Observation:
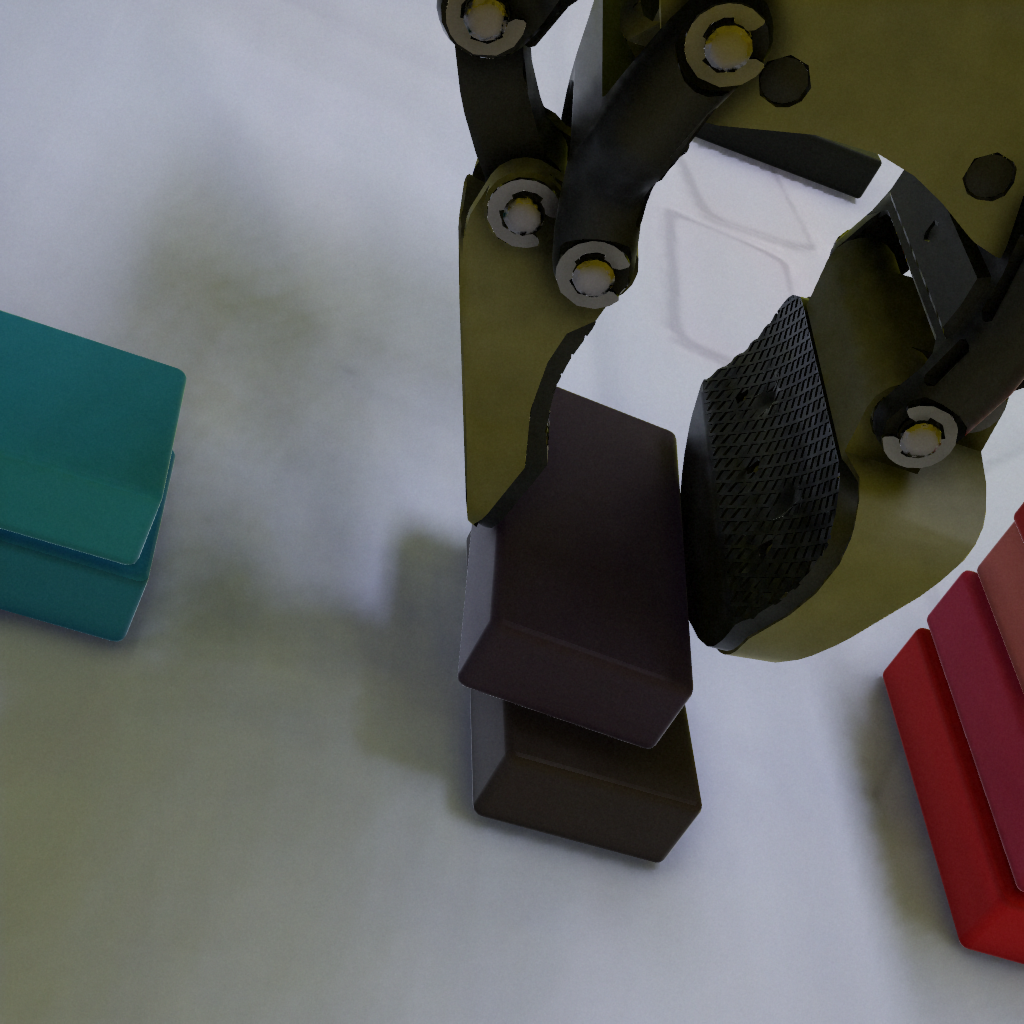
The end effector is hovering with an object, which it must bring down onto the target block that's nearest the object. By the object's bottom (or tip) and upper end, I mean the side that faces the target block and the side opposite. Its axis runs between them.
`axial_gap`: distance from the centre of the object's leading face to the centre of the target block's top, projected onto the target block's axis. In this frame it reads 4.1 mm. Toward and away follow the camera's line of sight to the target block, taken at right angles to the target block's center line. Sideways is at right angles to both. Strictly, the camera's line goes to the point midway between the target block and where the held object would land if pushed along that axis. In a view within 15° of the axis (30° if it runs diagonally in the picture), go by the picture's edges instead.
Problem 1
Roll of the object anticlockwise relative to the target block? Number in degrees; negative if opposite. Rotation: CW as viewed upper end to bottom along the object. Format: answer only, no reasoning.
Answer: -4
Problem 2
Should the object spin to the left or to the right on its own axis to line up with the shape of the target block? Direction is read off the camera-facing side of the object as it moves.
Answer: right
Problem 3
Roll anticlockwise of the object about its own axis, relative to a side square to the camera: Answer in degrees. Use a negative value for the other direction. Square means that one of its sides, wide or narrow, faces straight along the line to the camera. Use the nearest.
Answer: 19
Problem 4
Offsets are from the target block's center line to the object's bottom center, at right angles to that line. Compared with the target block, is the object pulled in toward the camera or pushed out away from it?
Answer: Pushed out
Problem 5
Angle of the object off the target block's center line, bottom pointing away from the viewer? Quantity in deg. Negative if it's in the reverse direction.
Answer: 1
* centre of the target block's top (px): (592, 632)
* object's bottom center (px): (558, 577)
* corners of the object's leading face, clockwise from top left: (478, 426), (642, 488), (653, 755), (453, 687)
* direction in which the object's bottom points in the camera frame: [-0.40, 0.71, 0.58]
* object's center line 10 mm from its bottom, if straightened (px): (587, 528)
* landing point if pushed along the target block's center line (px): (547, 596)
